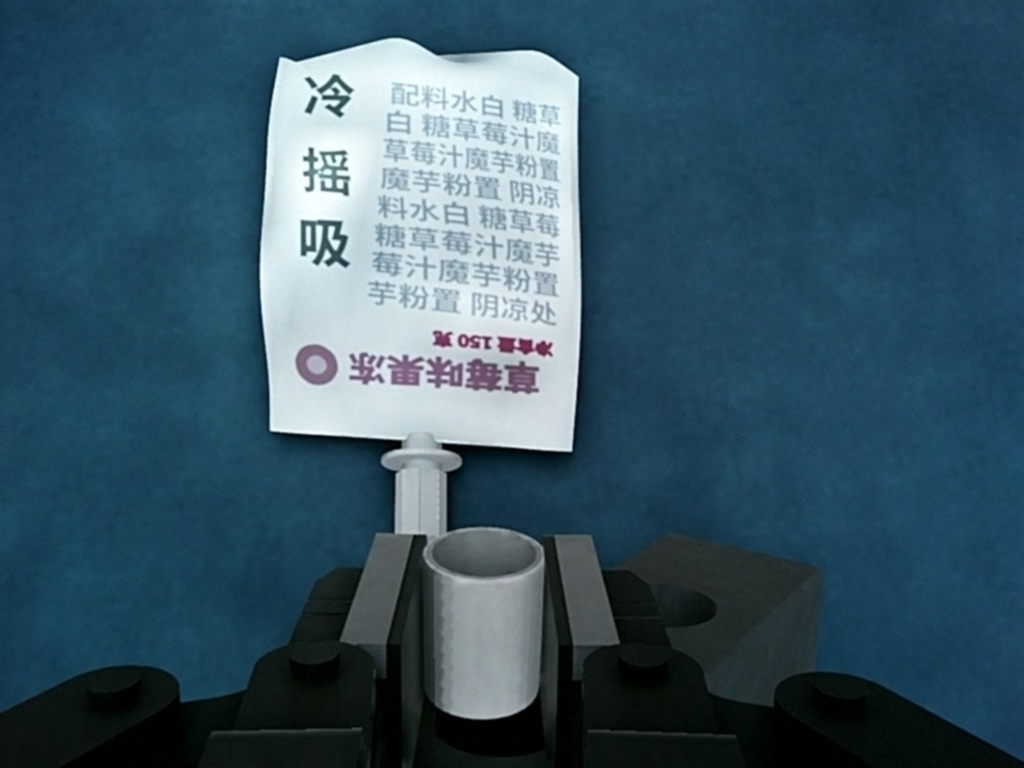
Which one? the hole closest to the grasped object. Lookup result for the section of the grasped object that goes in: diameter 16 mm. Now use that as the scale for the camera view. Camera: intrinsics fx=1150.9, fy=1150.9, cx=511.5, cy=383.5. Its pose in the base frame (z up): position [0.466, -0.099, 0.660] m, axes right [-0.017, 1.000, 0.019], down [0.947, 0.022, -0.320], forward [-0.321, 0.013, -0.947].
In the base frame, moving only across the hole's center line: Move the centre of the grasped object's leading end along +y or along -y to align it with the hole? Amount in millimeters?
2.6 mm +y
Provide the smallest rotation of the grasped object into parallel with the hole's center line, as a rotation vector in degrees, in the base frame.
[0, -5, 0]
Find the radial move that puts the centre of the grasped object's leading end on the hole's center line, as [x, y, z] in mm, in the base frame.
[-4.4, 2.6, -7.2]
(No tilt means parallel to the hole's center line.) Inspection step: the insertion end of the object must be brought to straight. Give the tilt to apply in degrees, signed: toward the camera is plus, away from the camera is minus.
5°
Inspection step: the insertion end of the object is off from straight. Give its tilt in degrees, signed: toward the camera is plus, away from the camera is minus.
-5°
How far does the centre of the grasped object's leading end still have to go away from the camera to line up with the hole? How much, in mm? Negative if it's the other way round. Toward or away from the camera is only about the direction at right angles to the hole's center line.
8.4
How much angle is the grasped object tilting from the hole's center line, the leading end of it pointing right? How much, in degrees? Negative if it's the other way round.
0
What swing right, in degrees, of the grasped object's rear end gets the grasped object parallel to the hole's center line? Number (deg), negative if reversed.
0
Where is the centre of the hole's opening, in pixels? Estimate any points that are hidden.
[499, 721]
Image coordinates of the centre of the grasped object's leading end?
[481, 687]
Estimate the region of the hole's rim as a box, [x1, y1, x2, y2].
[431, 689, 566, 757]
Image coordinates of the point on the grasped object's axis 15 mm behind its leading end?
[483, 589]
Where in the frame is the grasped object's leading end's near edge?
[480, 721]
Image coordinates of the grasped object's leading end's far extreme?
[482, 657]
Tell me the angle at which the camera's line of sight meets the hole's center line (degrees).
61
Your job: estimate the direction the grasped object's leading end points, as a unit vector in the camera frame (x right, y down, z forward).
[-0.03, 0.95, 0.30]
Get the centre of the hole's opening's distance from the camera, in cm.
17.5 cm
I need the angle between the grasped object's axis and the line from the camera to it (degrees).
57
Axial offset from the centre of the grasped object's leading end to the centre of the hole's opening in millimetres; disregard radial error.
9.6 mm
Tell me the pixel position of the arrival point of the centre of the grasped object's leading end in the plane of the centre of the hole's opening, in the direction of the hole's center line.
[480, 751]
